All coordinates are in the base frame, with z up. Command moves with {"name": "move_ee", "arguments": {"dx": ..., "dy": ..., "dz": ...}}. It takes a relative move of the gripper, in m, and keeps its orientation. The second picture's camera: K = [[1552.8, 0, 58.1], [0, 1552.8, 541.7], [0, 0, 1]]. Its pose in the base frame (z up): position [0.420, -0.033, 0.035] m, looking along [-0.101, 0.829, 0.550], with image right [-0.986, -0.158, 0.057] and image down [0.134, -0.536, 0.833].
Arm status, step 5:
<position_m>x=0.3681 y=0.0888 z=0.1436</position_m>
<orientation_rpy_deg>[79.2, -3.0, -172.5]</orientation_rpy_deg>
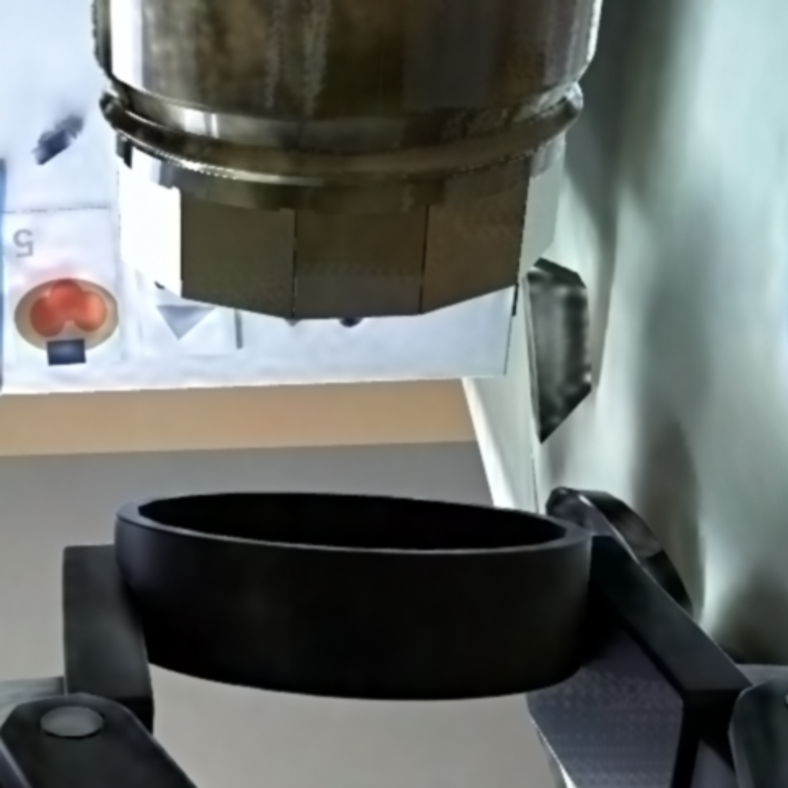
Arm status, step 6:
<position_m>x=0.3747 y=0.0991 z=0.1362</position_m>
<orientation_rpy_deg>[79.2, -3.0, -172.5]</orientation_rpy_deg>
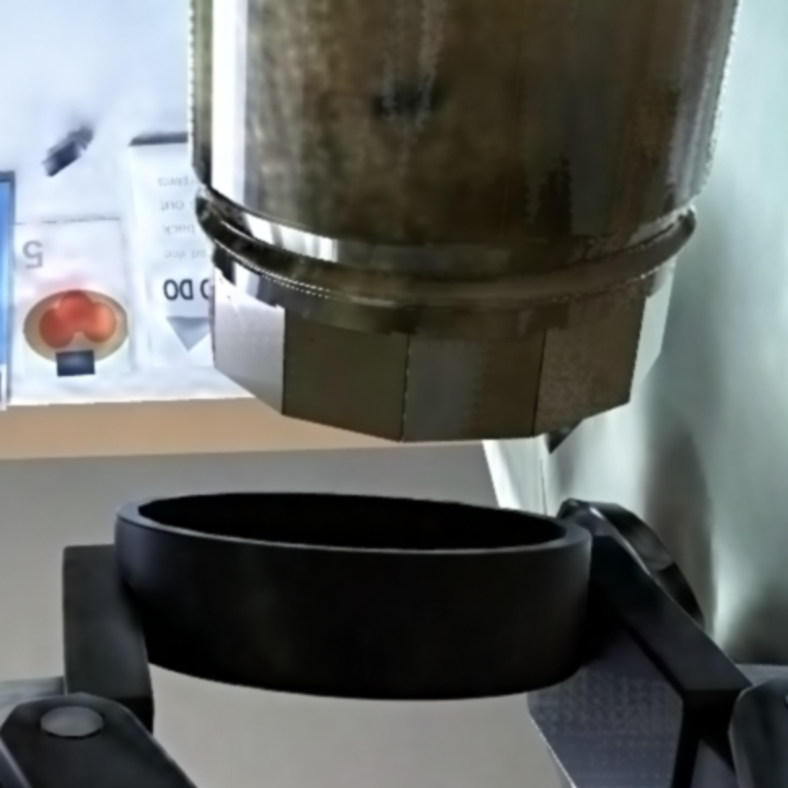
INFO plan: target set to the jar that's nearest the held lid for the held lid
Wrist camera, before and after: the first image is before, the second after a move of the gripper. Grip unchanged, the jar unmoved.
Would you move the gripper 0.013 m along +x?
{"name": "move_ee", "arguments": {"dx": 0.0130, "dy": 0.0000, "dz": 0.0000}}
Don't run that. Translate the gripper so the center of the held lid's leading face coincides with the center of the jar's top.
{"name": "move_ee", "arguments": {"dx": -0.0062, "dy": -0.0016, "dz": -0.0207}}
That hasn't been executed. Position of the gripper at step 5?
x=0.3681 y=0.0888 z=0.1436
